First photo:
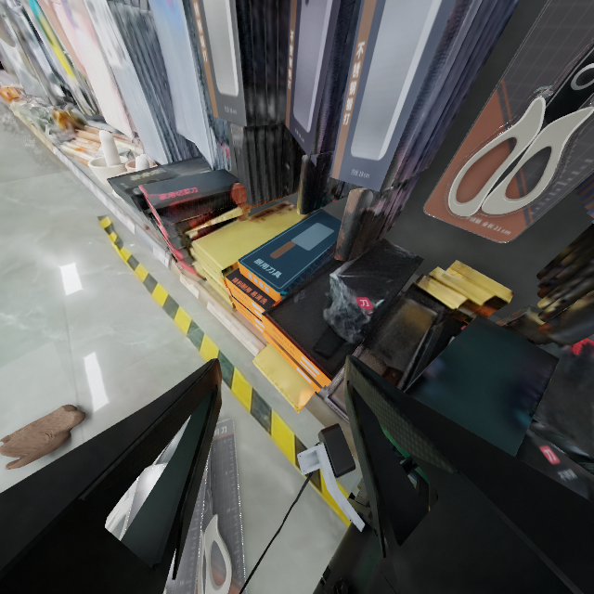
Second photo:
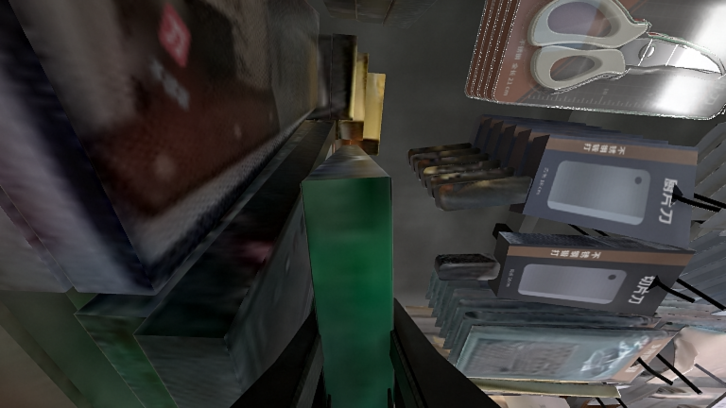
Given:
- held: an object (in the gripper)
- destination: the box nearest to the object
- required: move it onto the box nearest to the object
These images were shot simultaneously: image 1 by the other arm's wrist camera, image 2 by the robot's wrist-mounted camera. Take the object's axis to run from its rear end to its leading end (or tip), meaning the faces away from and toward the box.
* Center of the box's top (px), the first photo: [461, 392]
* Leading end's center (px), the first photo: [469, 390]
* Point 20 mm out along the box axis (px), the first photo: [471, 389]
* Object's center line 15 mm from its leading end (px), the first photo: [476, 387]
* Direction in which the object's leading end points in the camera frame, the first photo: [-0.01, 0.69, 0.73]
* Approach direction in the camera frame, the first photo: [-0.06, 0.60, 0.79]
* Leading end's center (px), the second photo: [340, 216]
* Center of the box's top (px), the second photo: [319, 215]
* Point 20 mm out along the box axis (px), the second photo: [342, 217]
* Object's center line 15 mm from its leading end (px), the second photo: [358, 215]
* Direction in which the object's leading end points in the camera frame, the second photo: [-1.00, 0.06, -0.03]
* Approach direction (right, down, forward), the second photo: [-1.00, -0.06, -0.05]
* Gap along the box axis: 18.1 mm
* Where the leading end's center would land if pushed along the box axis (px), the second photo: [319, 215]
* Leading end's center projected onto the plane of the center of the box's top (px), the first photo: [460, 392]
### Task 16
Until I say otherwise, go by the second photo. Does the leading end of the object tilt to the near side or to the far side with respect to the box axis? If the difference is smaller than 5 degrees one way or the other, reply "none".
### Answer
none
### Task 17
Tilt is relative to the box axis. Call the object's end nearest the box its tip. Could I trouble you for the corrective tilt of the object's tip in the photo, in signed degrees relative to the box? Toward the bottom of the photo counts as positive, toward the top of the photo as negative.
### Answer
-7°
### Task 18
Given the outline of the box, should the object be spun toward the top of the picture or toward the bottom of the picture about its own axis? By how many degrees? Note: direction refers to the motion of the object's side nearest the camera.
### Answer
13 degrees down
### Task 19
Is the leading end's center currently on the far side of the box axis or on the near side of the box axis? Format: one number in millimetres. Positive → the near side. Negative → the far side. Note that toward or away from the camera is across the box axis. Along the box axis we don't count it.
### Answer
1.7
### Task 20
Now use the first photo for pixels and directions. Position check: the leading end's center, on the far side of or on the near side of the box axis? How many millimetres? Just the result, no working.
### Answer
1.7 mm to the near side
